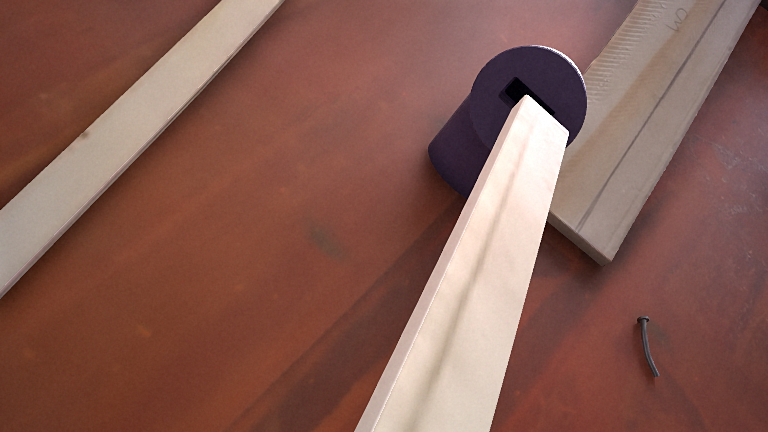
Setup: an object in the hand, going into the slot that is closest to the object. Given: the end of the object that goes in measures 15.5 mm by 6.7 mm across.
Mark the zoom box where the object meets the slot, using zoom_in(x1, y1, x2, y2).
zoom_in(480, 60, 630, 210)
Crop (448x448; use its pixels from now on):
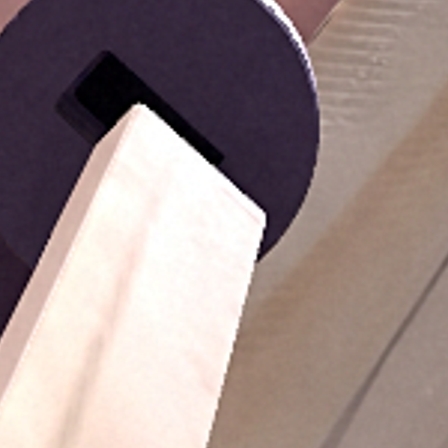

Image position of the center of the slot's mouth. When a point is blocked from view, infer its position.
(140, 135)

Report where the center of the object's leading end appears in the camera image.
(180, 181)

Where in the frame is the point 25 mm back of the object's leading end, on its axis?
(145, 277)

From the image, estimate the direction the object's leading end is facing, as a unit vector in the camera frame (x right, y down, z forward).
[0.29, -0.40, 0.87]

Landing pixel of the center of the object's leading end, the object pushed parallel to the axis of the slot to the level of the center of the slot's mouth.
(192, 159)

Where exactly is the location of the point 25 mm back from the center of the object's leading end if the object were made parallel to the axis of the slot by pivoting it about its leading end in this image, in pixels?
(164, 212)

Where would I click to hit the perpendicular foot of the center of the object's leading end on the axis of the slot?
(122, 155)

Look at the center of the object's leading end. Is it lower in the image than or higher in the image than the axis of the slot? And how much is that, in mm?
lower, 2.2 mm

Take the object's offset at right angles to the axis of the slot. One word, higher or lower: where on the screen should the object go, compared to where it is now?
higher

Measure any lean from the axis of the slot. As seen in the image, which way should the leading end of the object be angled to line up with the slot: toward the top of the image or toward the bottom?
bottom

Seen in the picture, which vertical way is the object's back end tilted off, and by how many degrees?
Down, 12°

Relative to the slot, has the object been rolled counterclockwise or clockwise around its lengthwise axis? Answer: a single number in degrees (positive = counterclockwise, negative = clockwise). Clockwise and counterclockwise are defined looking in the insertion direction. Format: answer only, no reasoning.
-1

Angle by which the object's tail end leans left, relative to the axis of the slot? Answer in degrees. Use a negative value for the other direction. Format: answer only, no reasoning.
+3
